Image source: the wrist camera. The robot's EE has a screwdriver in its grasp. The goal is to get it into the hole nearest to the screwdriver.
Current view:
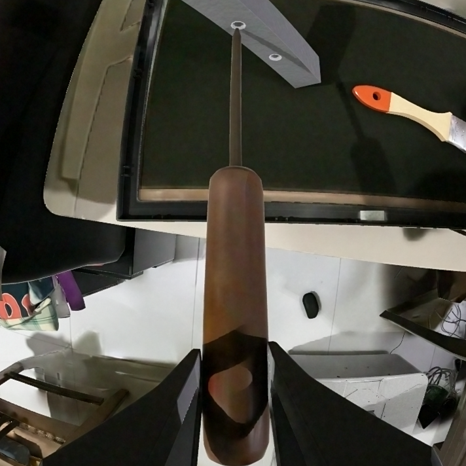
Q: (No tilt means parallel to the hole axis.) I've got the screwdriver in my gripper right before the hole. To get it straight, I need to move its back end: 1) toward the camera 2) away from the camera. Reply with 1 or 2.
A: 2
